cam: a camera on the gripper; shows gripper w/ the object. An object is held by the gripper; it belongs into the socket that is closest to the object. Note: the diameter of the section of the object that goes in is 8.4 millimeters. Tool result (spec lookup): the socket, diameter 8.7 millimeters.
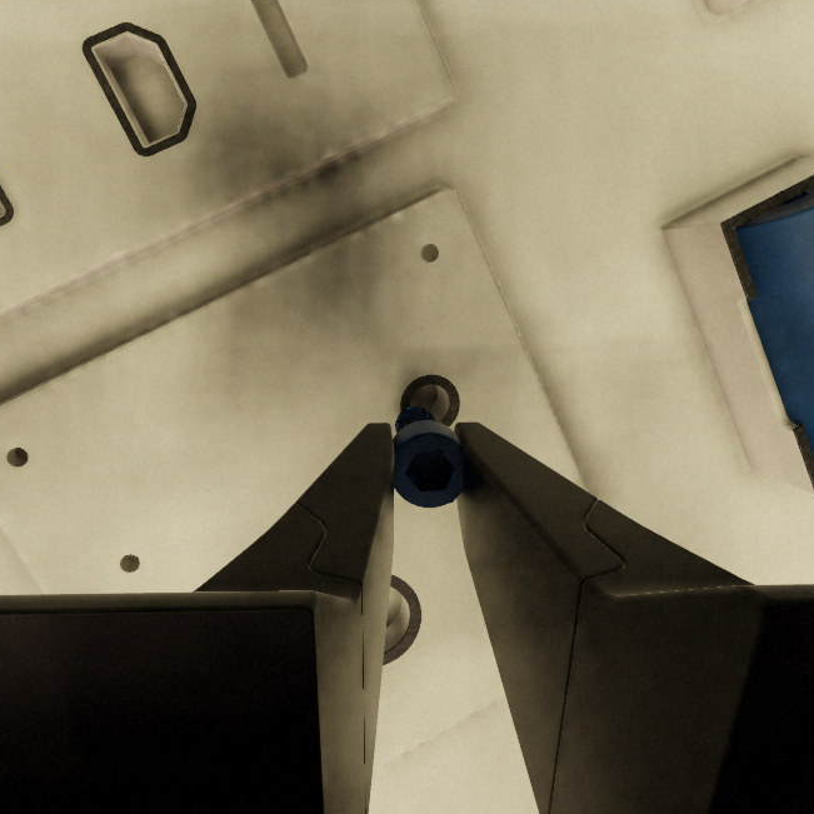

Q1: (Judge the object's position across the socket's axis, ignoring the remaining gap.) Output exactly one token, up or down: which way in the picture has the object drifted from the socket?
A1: down
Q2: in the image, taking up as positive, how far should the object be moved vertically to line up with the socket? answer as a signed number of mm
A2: +3 mm
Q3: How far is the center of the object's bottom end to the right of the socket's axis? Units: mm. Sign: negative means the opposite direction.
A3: -4
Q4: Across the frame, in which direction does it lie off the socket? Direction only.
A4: left
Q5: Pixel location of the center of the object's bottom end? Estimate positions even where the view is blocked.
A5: (415, 425)
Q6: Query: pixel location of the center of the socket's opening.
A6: (430, 404)
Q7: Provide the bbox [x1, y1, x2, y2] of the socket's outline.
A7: [410, 384, 450, 424]
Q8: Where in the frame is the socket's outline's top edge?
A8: (430, 384)
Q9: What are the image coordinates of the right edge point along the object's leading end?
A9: (435, 425)
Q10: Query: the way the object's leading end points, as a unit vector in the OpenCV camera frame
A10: [0.00, -0.12, 0.99]
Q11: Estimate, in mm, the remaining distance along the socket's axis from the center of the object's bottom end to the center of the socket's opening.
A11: 4 mm
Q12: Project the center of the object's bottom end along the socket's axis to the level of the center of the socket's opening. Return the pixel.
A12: (411, 420)
